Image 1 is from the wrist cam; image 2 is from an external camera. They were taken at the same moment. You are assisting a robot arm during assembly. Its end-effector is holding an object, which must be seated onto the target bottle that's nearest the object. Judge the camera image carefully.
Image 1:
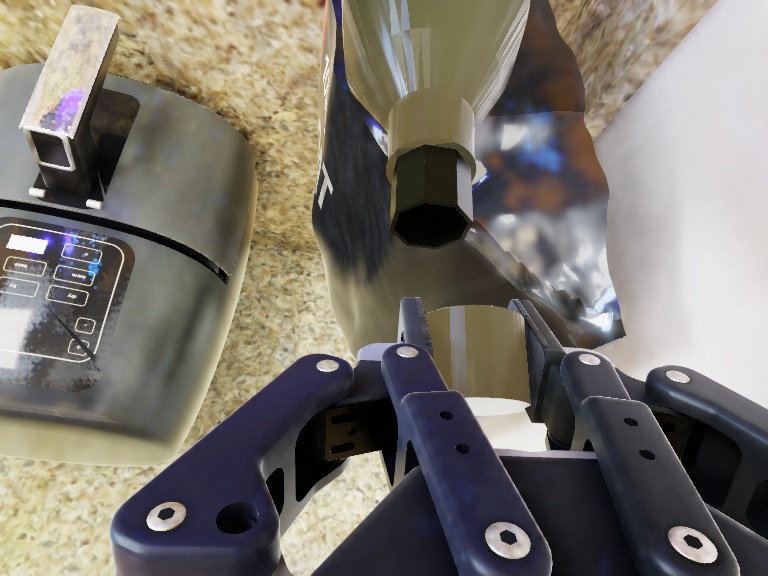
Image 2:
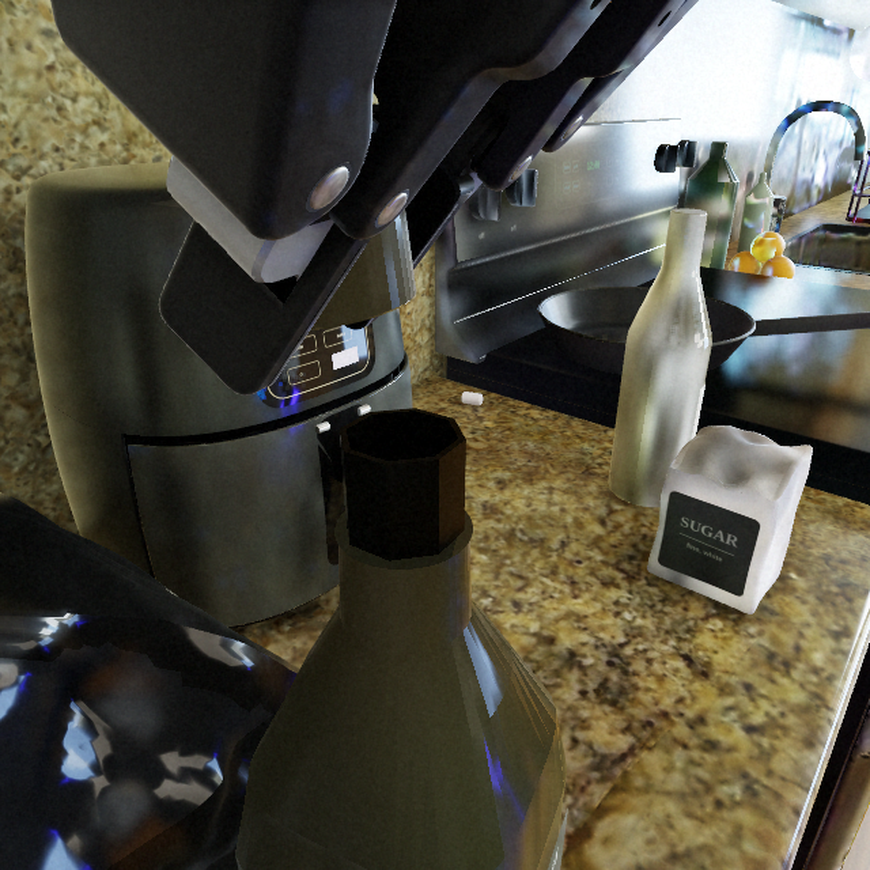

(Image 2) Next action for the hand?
Tilt the object's rear end 7° to the right and 2° nearer to the camera, pivoting on its leading end. Move the object 12.9 mm to the right and 7.0 mm further from the camera. Then push it straight on.
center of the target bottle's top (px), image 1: [430, 226]
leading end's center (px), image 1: [469, 322]
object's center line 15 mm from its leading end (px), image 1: [471, 371]
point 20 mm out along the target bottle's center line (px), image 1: [430, 281]
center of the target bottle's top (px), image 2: [401, 434]
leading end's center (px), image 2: [326, 306]
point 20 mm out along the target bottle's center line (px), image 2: [398, 340]
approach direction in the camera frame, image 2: [0.00, 0.90, 0.44]
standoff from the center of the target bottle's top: 29.2 mm
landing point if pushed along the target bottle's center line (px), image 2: [337, 453]
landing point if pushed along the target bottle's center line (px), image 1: [466, 241]
